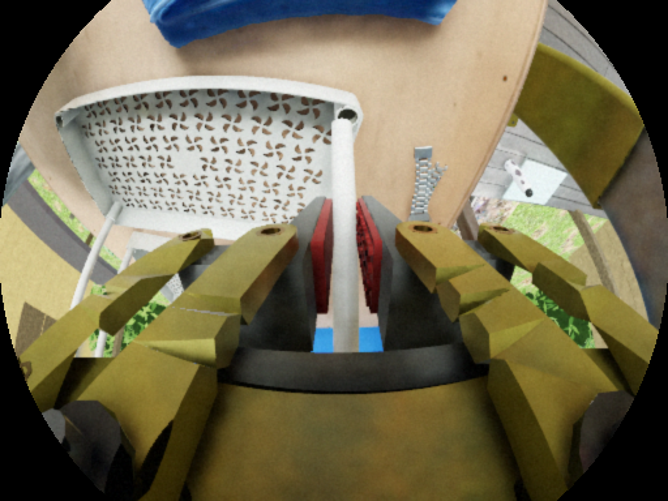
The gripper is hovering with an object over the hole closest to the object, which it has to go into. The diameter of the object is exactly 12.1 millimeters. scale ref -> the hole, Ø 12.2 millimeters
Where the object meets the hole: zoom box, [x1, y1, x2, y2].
[280, 40, 420, 180]
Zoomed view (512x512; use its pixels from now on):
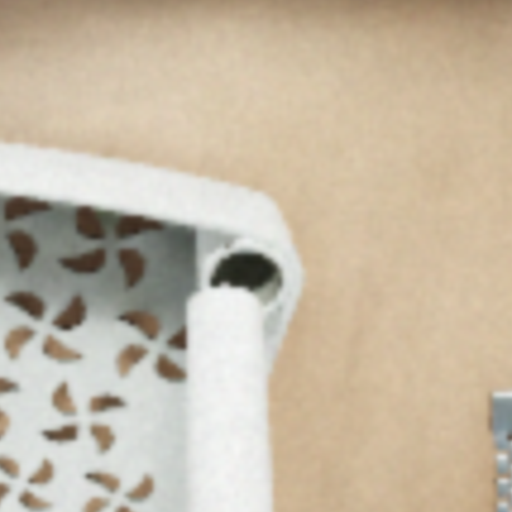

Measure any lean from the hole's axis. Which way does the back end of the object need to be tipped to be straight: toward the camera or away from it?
The back end needs to be tipped toward the camera.

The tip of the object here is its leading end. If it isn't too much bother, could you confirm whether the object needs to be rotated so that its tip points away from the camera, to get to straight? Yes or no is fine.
Yes

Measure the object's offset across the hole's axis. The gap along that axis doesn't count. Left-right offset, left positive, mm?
4.2 mm

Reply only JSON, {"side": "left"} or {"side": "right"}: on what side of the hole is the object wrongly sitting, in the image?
{"side": "left"}

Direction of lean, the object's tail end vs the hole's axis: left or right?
Left

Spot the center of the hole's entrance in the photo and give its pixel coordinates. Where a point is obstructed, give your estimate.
[246, 283]

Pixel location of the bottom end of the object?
[223, 309]

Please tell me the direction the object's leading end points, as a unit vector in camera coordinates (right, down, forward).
[-0.01, -0.99, 0.17]

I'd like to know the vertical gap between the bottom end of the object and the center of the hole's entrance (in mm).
9.7 mm

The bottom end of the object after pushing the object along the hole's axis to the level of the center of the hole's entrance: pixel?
[221, 285]

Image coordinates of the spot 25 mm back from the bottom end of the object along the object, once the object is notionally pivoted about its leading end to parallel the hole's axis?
[230, 386]
